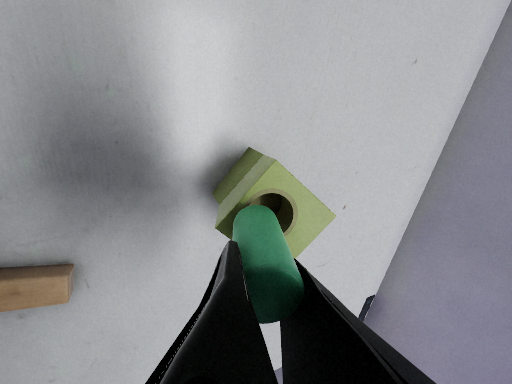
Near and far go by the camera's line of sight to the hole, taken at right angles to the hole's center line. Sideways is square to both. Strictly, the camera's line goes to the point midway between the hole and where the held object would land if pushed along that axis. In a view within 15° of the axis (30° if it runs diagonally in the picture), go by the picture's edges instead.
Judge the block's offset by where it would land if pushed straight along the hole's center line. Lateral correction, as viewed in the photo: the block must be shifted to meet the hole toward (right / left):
Right

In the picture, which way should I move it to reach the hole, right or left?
right

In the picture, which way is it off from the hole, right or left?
left

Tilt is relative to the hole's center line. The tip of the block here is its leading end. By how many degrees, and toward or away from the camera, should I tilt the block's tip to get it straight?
4 degrees, away from the camera.

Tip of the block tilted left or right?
Right

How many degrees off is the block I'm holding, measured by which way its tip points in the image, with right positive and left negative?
3°

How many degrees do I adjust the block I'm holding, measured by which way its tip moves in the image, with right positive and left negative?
-3°
